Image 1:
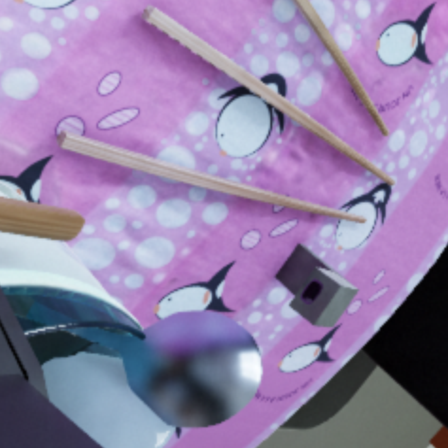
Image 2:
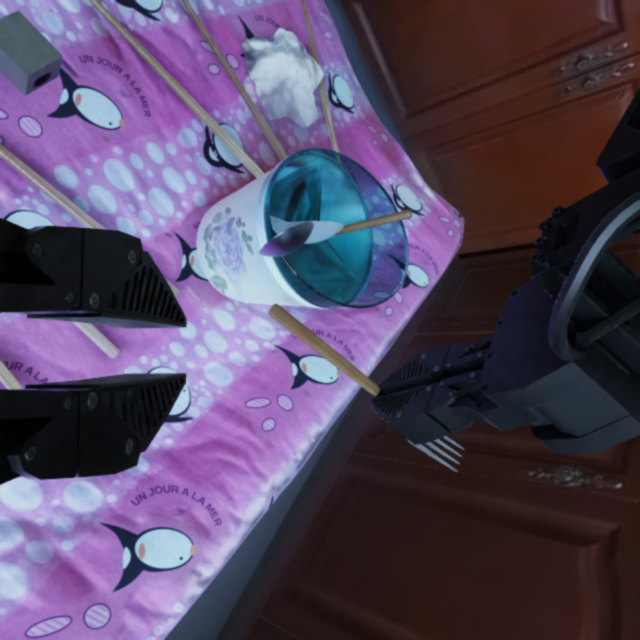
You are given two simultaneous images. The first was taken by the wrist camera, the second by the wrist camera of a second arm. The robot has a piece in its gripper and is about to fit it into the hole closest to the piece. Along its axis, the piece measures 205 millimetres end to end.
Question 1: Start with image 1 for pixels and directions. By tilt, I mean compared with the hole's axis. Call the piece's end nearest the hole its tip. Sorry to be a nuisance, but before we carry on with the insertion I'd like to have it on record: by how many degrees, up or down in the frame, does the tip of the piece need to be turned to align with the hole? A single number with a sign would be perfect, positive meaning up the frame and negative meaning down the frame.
-5°
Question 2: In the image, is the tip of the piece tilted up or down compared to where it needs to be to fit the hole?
up
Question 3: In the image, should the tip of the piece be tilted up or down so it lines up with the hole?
down
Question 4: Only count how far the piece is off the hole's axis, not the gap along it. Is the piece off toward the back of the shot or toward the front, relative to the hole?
Toward the front
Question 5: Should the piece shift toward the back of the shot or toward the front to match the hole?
Toward the back
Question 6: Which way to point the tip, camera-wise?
Toward the camera.
